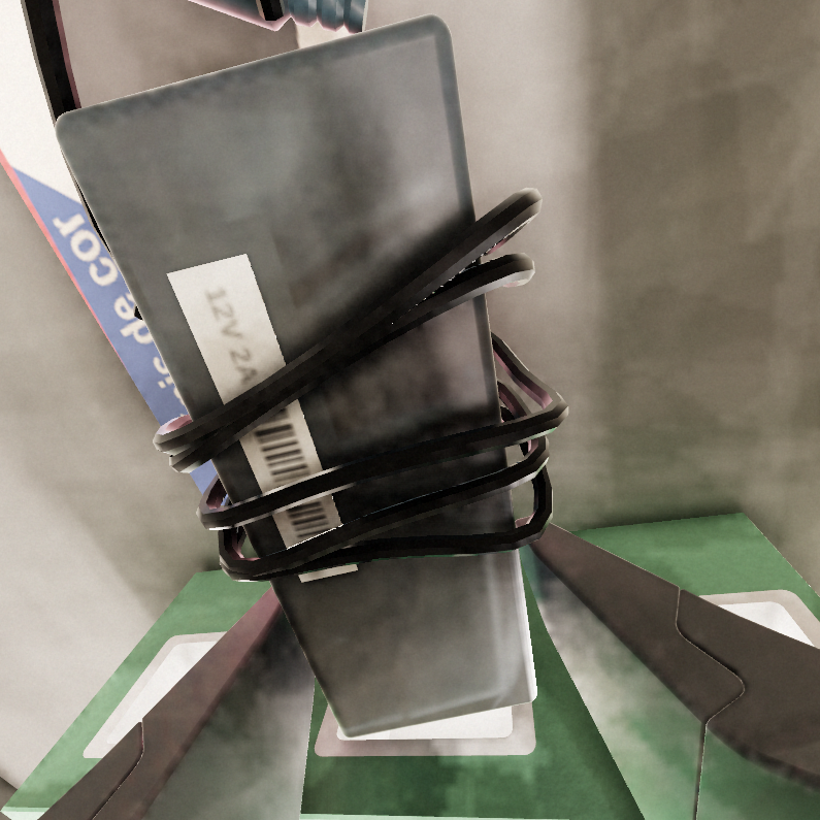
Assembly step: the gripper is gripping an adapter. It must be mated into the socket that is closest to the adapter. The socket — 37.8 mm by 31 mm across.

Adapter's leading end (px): (433, 661)
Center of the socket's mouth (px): (427, 675)
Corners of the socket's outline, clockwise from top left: (366, 630), (506, 620), (513, 737), (334, 740)
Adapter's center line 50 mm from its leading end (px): (371, 445)
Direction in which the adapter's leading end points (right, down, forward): [0.21, 0.85, 0.48]
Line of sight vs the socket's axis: 40 degrees
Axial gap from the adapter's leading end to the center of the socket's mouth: 0.0103 m
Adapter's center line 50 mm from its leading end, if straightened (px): (368, 448)
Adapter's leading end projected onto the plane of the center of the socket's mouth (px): (442, 692)
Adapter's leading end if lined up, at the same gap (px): (417, 645)
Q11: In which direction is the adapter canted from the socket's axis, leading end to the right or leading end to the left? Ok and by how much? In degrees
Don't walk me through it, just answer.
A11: Left, 1 degree
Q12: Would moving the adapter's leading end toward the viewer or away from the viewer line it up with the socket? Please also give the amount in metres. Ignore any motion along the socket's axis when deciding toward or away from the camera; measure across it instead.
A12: Away, 0.0058 m
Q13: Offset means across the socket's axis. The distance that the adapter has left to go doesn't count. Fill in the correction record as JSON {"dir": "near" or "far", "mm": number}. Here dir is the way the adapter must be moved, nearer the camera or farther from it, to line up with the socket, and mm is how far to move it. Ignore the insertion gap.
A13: {"dir": "far", "mm": 5.8}
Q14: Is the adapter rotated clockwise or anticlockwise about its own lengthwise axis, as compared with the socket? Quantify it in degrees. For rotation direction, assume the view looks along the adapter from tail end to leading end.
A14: Anticlockwise, 11 degrees
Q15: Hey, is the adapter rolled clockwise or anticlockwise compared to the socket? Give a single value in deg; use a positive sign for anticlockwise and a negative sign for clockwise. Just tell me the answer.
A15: 11
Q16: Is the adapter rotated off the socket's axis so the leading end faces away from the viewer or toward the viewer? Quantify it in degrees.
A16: Toward, 1 degree
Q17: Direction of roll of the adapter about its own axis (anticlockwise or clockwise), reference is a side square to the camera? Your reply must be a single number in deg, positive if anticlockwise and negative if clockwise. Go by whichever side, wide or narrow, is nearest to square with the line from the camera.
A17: -7
